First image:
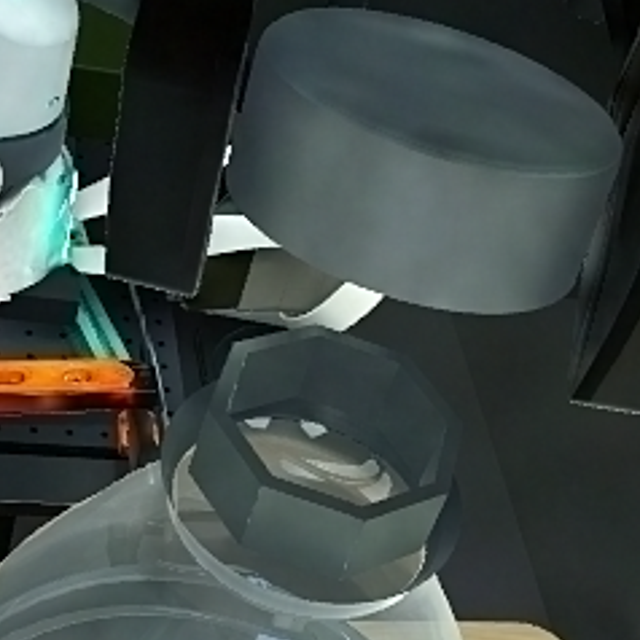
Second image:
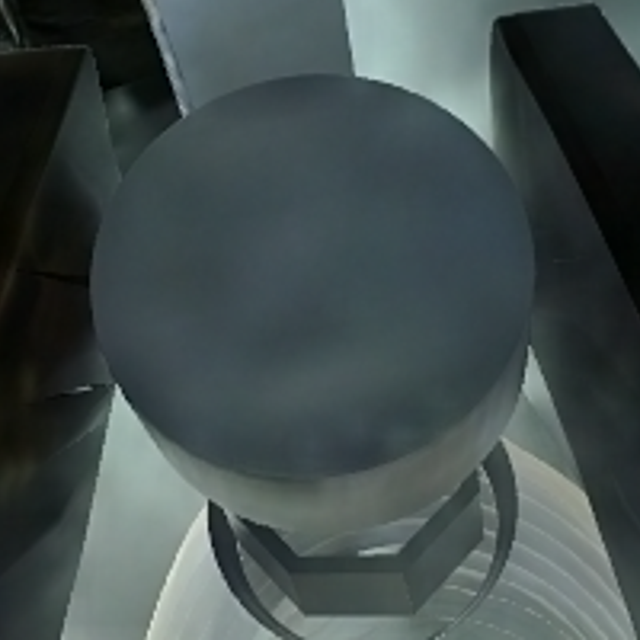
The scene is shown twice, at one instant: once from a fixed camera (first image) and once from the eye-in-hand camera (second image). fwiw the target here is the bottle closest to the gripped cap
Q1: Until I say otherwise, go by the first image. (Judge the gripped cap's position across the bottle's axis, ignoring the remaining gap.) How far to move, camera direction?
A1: 2 mm toward the camera.
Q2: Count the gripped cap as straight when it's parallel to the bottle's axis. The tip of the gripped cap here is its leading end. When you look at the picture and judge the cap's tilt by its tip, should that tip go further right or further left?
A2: The tip should go further left.
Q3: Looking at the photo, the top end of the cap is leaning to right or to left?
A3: left
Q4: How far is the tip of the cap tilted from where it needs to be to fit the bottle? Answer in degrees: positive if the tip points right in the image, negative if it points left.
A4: +3°
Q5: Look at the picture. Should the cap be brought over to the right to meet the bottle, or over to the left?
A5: right
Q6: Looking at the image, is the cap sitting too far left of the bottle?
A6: Yes
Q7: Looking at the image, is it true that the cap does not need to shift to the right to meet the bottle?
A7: No
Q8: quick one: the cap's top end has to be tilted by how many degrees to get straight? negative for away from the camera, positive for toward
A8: +11°
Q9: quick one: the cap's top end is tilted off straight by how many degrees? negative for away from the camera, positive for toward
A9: -11°
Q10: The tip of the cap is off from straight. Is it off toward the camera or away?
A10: toward
